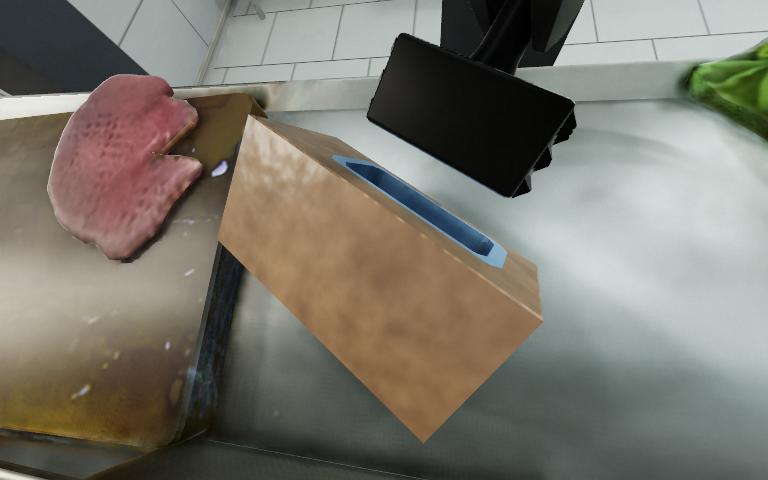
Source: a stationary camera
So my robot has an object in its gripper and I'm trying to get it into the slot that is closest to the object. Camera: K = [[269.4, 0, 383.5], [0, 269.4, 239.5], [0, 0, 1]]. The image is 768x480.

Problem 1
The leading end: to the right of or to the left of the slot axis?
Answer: left
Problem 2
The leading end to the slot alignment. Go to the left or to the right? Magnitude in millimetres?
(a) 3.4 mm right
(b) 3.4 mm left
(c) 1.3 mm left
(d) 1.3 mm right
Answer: d
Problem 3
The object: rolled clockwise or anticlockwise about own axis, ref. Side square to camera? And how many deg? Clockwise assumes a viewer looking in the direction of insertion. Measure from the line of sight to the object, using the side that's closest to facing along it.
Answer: clockwise, 18°
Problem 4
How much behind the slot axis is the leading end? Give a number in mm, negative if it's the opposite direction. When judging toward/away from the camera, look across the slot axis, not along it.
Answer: -1.3
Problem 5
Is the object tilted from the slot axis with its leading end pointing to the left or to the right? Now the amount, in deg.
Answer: right, 1°
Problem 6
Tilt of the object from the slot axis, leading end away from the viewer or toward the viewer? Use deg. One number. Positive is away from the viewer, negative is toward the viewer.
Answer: 1
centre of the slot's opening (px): (419, 203)
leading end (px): (441, 159)
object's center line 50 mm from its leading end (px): (524, 9)
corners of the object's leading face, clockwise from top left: (361, 117), (396, 131), (517, 198), (510, 202)
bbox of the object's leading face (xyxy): [361, 117, 517, 202]
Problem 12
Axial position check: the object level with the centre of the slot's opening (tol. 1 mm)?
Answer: no
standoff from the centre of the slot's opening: 19.3 mm
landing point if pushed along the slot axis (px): (416, 202)
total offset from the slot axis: 1.8 mm
